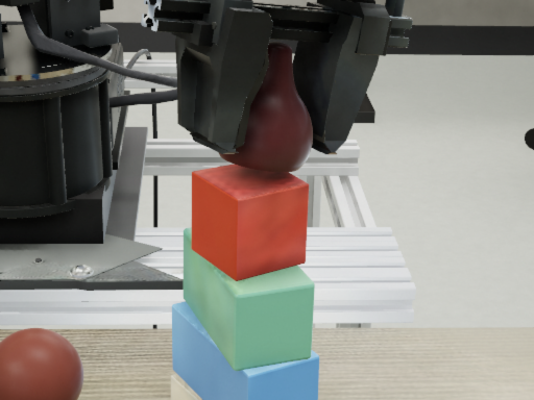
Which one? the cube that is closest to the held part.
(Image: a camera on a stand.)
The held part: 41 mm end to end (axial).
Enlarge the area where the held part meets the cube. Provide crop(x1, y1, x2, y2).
crop(130, 0, 400, 270)
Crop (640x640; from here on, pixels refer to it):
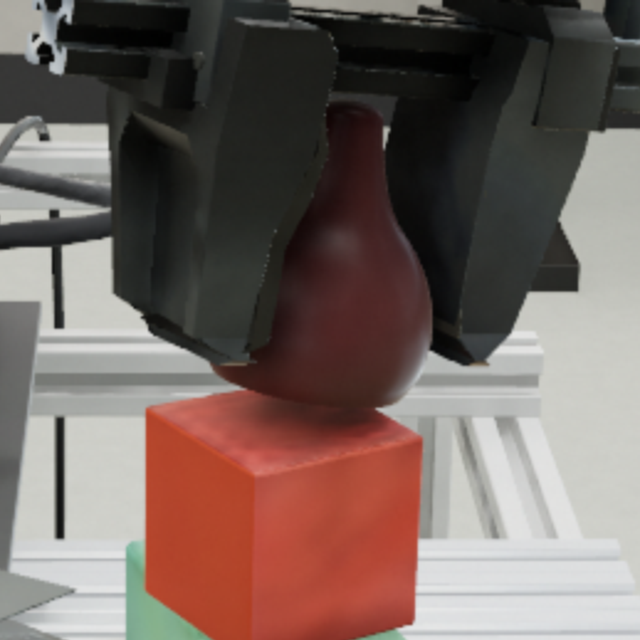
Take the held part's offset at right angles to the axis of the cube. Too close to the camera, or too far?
Too far.
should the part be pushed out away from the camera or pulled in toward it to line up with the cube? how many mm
pulled in toward the camera, 2.1 mm
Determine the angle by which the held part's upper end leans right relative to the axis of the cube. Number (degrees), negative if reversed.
8
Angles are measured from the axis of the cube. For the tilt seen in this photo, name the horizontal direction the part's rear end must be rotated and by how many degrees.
Left, 8°
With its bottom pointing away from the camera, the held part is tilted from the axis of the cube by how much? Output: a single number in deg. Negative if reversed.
-7
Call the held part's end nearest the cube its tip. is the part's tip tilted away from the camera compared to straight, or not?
no
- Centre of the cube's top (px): [284, 420]
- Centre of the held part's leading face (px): [306, 381]
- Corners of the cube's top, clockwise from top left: [142, 405], [317, 372], [429, 435], [248, 472]
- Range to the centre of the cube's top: 38.8 cm
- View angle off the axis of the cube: 69°
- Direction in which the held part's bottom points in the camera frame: [-0.16, 0.95, 0.25]
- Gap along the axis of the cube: 5.2 mm
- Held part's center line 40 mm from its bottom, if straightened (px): [312, 107]
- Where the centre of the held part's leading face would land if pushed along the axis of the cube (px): [305, 415]
